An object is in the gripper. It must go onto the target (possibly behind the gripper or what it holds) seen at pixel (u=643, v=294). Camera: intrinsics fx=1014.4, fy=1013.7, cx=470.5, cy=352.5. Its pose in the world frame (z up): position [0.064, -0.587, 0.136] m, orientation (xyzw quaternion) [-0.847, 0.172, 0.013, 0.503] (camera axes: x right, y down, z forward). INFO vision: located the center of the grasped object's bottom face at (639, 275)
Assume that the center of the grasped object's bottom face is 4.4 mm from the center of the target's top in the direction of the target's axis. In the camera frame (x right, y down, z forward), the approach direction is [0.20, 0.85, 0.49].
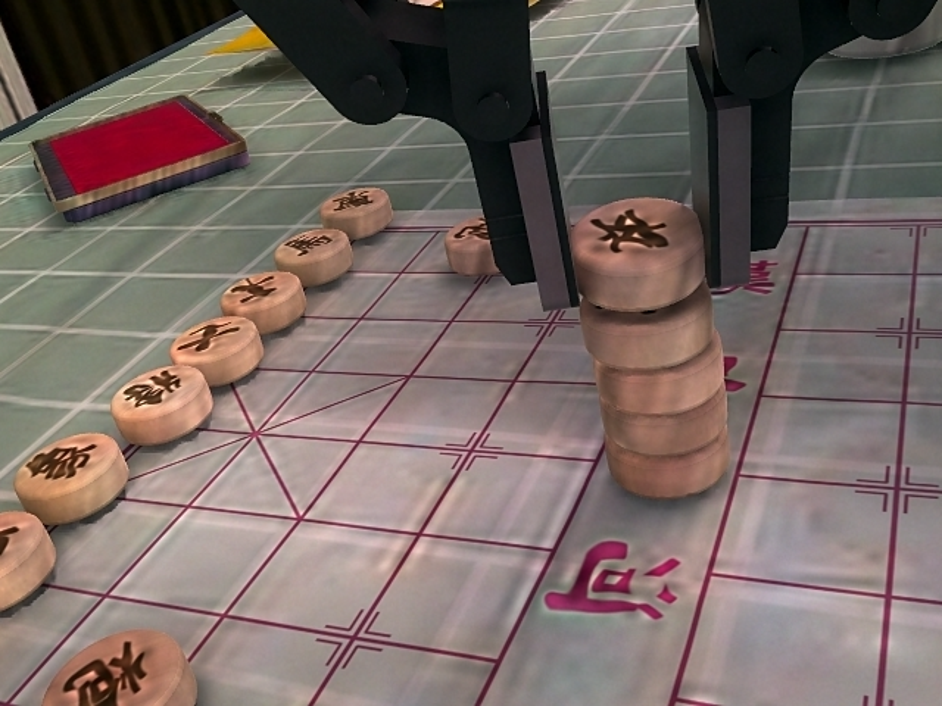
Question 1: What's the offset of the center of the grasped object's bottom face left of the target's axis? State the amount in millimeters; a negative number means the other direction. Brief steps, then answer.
Lower end at (639, 275), target at (643, 294)
Gap along the axis ≈ 4.4 mm
Pushed straight on, it lands at (642, 295)
Its miss has a component of 1.5 px left
Scale that way ≈ 5.34 px/mm
Offset = 1.5 / 5.34 = 0.3 mm
So: 0.3
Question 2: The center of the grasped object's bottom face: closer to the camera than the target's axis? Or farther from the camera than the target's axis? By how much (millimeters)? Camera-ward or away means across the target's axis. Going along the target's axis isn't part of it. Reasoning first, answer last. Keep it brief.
Lower end at (639, 275), target at (643, 294)
Gap along the axis ≈ 4.4 mm
Pushed straight on, it lands at (642, 295)
Its miss has a component of 0.5 px closer to the camera
Scale that way ≈ 2.48 px/mm
Offset = 0.5 / 2.48 = 0.2 mm
So: 0.2 mm closer
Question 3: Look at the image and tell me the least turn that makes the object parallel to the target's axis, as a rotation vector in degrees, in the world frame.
[-8, 2, 0]
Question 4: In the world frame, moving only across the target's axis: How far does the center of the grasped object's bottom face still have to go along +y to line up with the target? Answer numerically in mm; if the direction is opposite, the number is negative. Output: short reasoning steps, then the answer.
Move right ≈ 0.3 mm, along [0.93, -0.37, 0.00]
Move farther from the camera ≈ 0.2 mm, along [0.37, 0.93, 0.00]
y: 0.3 × -0.37 + 0.2 × 0.93 = 0.1 mm
So: 0.1
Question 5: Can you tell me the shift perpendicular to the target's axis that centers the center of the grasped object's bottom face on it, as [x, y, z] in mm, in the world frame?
[0.3, 0.1, 0.0]
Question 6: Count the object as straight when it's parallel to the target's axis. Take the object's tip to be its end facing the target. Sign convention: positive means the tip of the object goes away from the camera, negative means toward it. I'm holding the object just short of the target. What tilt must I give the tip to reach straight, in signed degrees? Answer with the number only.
-8
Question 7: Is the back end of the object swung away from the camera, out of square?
No
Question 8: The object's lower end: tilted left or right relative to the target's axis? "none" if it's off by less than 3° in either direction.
none
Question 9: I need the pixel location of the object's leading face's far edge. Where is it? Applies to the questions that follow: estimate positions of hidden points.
(635, 239)
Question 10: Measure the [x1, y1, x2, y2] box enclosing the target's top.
[578, 264, 709, 328]
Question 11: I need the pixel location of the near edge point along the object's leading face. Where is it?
(644, 314)
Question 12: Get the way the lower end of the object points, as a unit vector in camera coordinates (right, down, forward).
[0.18, 0.77, 0.61]
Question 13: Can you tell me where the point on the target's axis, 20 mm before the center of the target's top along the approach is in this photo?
(631, 197)
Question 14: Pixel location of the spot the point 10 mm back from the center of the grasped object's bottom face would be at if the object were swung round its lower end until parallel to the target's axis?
(633, 226)
